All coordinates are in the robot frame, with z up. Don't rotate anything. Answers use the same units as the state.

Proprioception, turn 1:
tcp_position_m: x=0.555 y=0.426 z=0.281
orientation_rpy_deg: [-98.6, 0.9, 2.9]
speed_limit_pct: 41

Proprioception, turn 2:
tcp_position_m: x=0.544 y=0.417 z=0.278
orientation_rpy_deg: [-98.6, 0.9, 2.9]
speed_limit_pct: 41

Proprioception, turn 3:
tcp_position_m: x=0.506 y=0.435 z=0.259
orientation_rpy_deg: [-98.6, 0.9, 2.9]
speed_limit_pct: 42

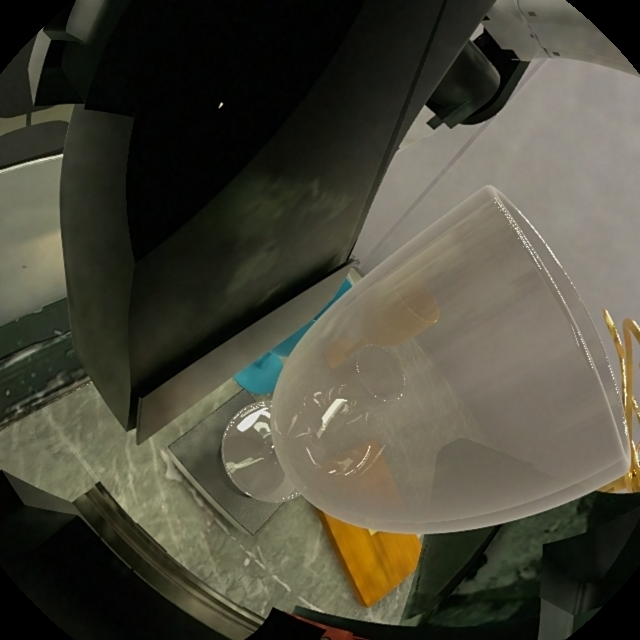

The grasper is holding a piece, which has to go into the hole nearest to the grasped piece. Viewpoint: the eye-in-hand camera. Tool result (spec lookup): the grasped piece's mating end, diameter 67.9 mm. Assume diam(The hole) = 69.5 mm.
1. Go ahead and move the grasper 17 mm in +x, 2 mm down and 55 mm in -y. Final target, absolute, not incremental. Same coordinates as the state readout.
x=0.523 y=0.380 z=0.257
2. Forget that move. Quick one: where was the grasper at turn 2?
x=0.544 y=0.417 z=0.278
